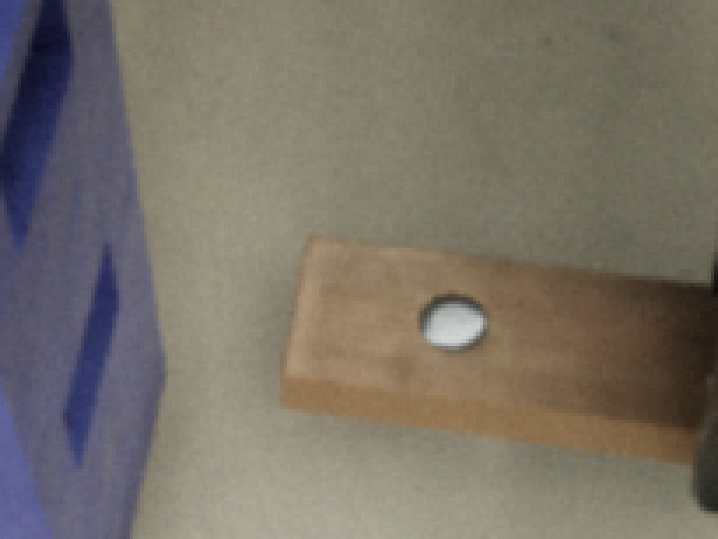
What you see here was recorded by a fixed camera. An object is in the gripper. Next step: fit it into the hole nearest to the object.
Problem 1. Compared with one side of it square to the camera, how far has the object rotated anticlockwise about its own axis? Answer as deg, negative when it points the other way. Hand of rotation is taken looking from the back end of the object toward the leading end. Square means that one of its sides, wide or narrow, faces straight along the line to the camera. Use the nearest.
-32
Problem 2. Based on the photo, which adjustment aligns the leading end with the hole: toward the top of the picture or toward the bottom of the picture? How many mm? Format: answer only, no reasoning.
7 mm down
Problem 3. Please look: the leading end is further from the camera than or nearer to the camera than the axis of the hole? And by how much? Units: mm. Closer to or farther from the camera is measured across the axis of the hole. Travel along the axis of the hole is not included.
5 mm nearer
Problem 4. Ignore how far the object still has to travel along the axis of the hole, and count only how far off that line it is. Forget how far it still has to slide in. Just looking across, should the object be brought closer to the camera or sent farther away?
farther away
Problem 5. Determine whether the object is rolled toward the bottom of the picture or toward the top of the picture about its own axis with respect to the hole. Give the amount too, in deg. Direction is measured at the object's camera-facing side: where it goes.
1 degree down
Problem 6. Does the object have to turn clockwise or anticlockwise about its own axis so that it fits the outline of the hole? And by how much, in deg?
1 degree clockwise
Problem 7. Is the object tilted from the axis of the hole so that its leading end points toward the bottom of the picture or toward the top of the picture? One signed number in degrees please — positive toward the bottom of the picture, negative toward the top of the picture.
0
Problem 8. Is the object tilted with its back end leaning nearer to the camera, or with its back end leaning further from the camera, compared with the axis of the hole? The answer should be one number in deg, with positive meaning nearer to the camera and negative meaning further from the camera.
0
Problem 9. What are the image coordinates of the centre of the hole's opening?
x=92, y=357
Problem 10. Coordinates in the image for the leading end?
x=294, y=321
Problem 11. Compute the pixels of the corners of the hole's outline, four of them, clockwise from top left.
x=107, y=238, x=119, y=303, x=78, y=475, x=62, y=417
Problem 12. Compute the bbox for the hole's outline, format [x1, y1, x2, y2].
[62, 238, 119, 475]
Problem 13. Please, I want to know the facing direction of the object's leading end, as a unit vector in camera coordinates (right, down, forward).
[-0.98, -0.15, 0.10]
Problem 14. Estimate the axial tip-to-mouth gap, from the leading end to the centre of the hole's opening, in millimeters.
23
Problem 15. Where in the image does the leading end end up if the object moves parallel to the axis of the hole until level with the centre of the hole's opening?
x=89, y=295
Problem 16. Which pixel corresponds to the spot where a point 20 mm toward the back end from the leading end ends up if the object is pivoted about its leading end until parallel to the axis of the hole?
x=479, y=345
